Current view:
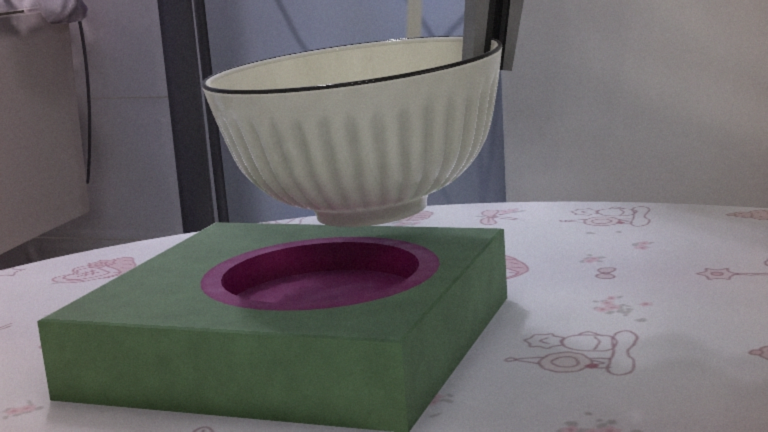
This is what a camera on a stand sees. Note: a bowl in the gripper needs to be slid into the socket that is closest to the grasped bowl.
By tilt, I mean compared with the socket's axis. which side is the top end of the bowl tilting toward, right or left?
left
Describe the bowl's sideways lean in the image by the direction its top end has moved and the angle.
Left, 3.0°
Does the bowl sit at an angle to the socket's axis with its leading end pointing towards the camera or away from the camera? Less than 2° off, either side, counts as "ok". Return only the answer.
ok
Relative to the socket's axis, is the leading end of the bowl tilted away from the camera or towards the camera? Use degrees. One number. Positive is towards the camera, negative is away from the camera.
-0.7
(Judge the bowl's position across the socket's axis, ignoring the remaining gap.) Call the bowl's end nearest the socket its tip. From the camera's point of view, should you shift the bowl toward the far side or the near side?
The near side
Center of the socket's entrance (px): (320, 269)
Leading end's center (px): (371, 210)
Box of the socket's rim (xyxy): [220, 242, 418, 302]
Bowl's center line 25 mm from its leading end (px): (363, 151)
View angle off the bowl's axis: 75.1°
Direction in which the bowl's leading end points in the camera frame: [0.13, 0.96, 0.26]
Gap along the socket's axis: 1.65 cm
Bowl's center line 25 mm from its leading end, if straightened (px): (367, 151)
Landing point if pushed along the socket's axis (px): (374, 248)
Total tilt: 3.1°
